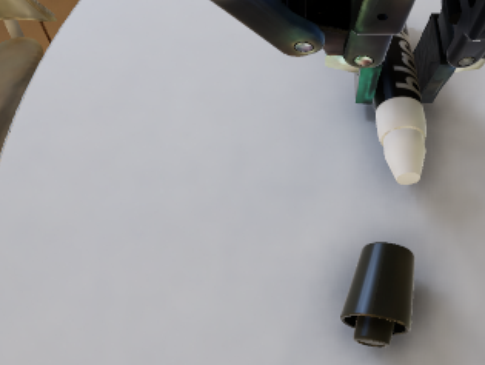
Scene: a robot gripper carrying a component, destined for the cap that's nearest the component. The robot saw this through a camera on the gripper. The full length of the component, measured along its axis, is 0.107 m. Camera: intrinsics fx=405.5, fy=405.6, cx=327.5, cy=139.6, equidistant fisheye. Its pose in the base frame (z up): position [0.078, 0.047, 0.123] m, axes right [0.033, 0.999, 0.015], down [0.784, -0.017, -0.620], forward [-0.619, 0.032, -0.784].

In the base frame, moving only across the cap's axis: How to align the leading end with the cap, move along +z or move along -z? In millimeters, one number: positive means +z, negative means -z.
-0.5

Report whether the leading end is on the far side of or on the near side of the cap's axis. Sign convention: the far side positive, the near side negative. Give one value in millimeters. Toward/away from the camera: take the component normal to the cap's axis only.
-0.3

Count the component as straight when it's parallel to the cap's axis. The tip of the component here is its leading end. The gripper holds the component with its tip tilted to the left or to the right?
The tip is tilted to the right.

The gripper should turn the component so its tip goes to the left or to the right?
So the tip goes to the left.

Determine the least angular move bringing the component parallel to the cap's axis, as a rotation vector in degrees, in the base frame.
[-1, -3, -13]

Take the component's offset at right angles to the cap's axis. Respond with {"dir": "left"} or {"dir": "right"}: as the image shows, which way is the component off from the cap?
{"dir": "right"}

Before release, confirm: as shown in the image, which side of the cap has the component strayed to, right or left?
Right

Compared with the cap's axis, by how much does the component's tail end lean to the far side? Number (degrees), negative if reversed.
-4

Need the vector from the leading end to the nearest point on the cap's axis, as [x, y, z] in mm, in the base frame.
[-0.7, -2.5, -0.5]

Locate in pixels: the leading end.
(408, 178)

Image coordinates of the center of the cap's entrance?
(388, 254)

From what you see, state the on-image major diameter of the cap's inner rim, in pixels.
49

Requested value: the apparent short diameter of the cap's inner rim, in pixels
20

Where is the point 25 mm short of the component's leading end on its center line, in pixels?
(400, 120)

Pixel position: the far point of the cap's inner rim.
(386, 263)

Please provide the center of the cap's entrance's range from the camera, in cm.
12.3 cm

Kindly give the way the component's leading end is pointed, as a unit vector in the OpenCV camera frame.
[0.00, 0.81, -0.58]

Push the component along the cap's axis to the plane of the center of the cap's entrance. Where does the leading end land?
(397, 254)

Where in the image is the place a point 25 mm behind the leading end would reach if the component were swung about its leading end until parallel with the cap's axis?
(415, 124)

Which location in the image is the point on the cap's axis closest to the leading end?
(400, 178)
